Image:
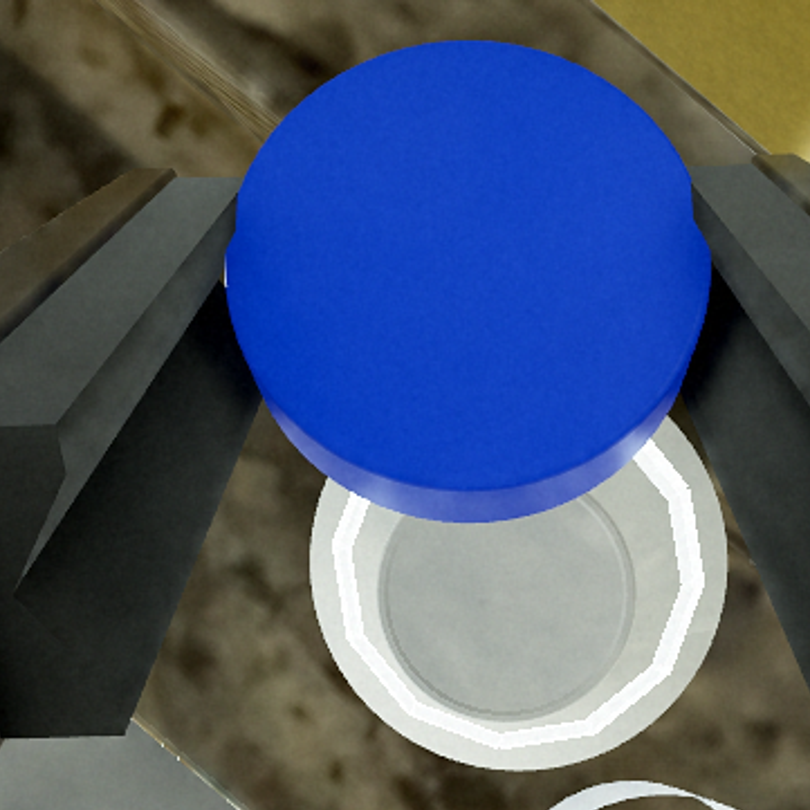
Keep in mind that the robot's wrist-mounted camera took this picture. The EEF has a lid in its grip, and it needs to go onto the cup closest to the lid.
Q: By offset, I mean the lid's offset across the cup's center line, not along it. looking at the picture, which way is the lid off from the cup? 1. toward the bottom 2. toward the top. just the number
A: 2
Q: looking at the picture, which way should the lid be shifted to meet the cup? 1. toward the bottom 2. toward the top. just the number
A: 1
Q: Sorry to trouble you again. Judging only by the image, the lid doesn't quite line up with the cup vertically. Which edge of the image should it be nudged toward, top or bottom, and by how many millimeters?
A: Bottom, 25.5 mm
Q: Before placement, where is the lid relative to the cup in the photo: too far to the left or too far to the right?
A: It's too far to the left.
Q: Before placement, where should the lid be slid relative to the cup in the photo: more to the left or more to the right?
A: It should be slid more to the right.
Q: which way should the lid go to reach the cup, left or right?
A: right
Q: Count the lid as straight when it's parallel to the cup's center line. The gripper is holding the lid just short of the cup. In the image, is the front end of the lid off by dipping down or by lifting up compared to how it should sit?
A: down
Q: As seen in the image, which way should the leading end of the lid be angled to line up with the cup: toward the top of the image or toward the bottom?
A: top
